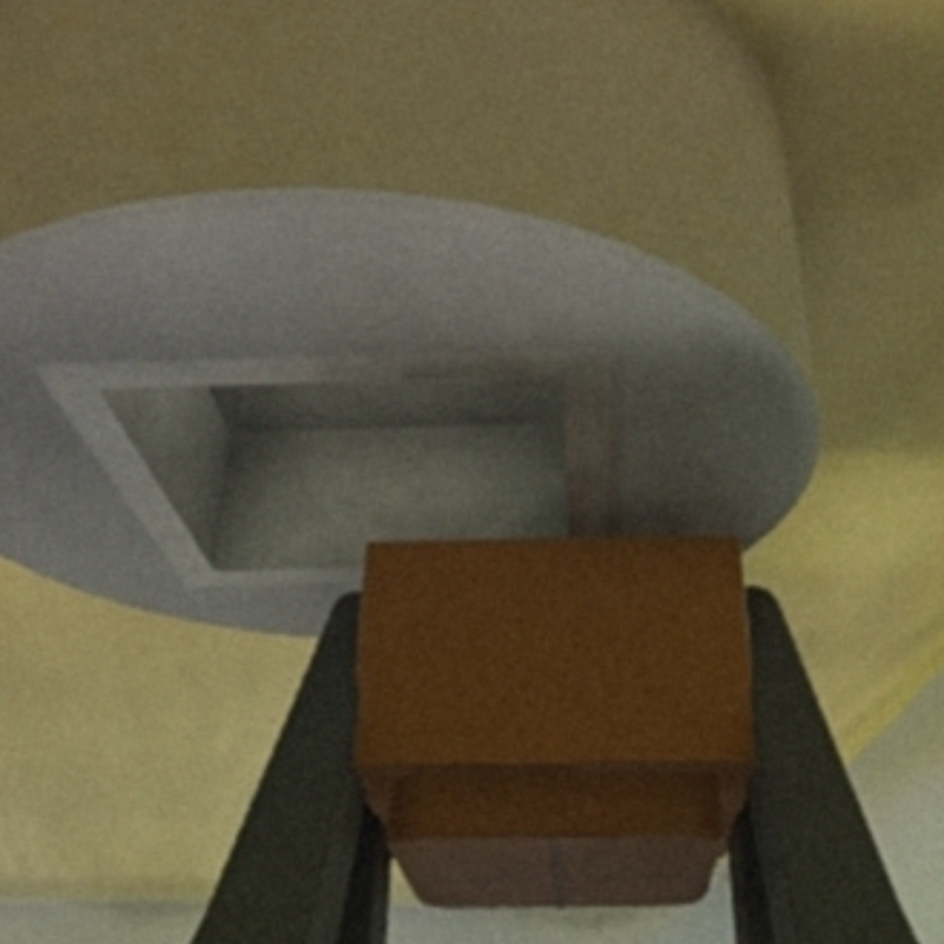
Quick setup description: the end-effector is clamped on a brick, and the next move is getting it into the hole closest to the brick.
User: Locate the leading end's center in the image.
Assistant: [558, 613]
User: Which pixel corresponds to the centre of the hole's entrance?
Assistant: [365, 486]
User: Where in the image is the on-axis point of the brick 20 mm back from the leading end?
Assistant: [558, 826]
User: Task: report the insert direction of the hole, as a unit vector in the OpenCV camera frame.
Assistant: [-0.03, -0.87, 0.49]
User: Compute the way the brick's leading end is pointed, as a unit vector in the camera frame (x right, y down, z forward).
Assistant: [-0.01, -0.86, 0.52]
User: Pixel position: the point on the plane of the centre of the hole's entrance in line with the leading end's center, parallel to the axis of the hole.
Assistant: [557, 586]
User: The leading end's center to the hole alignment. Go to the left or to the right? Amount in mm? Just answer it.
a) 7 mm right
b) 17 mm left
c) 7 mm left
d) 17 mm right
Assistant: b
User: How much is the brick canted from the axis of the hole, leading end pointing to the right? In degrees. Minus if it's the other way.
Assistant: 1
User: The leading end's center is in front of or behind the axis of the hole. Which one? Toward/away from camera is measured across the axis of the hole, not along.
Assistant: behind
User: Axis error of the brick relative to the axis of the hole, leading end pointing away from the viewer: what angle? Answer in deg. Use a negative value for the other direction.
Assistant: 2
